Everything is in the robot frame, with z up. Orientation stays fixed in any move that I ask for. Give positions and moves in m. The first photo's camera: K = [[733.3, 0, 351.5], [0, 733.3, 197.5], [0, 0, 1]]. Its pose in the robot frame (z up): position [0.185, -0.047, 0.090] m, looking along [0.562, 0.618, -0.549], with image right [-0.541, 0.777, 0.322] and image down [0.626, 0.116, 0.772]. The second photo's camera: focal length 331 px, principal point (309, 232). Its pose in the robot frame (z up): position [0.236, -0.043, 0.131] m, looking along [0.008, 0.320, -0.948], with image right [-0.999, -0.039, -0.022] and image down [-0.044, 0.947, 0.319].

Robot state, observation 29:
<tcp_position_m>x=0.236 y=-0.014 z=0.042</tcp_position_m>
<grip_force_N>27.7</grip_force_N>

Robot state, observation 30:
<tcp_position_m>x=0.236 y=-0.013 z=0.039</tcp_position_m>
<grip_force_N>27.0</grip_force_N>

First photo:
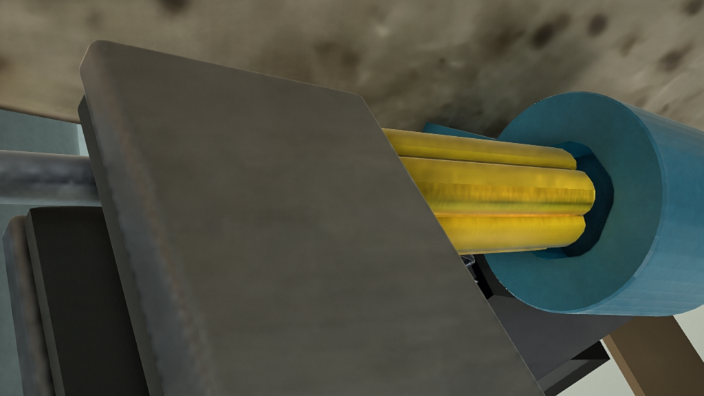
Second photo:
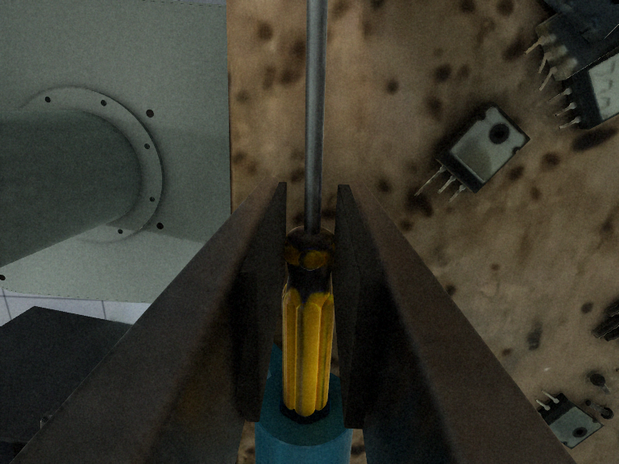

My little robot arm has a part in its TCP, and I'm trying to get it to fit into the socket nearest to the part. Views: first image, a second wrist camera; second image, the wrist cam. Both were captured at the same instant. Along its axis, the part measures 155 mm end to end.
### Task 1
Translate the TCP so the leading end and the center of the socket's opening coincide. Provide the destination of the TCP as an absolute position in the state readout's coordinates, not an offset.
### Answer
x=0.236 y=-0.012 z=0.039

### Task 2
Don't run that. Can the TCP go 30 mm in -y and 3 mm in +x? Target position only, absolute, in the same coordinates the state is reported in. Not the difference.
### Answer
x=0.239 y=-0.043 z=0.039
